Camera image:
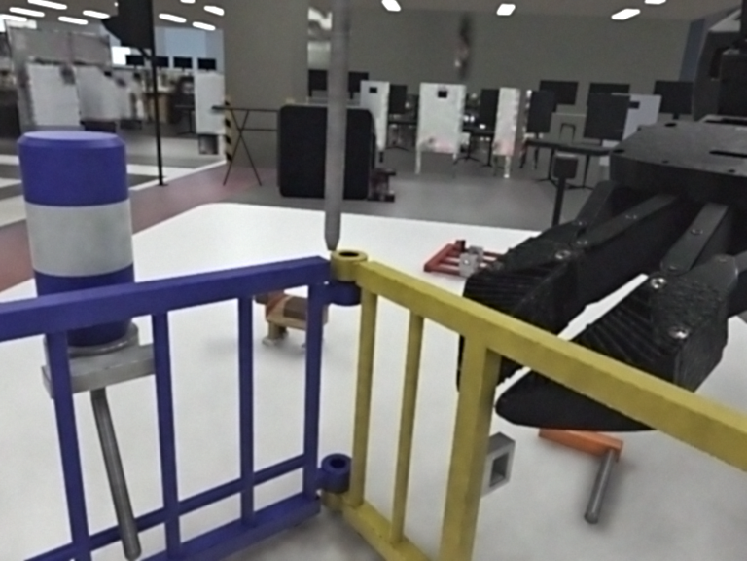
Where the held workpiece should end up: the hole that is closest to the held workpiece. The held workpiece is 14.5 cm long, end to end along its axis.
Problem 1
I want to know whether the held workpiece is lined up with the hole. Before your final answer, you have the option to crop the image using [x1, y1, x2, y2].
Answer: [270, 170, 380, 280]
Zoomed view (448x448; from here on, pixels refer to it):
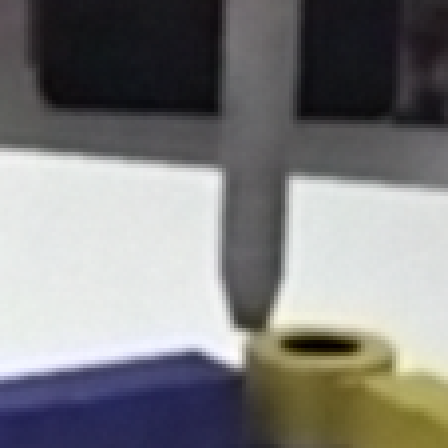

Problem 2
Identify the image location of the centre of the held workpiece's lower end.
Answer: [249, 326]

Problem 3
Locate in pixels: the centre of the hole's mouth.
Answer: [320, 345]

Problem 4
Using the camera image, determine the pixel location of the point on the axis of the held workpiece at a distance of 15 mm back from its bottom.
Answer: [256, 162]

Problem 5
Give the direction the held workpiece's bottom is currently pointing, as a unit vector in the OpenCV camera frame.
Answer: [-0.07, 0.90, 0.42]

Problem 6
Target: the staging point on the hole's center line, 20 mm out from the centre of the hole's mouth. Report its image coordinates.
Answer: [331, 122]

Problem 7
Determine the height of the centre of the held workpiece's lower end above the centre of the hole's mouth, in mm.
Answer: 1.9

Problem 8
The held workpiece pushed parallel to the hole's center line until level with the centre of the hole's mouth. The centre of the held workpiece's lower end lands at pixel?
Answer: [249, 347]

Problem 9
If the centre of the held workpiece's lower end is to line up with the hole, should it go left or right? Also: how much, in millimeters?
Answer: 6.3 mm right

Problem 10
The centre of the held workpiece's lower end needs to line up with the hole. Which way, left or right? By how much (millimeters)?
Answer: 6.3 mm right

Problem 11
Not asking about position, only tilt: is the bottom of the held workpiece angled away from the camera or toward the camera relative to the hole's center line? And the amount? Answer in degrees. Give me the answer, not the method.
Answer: 6.4 degrees away

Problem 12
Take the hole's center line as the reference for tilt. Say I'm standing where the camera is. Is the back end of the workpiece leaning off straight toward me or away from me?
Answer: Toward

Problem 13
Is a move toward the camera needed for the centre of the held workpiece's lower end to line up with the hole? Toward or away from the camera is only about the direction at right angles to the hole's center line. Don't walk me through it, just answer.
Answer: No

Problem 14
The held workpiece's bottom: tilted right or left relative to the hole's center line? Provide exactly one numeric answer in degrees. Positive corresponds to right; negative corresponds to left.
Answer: -0.1
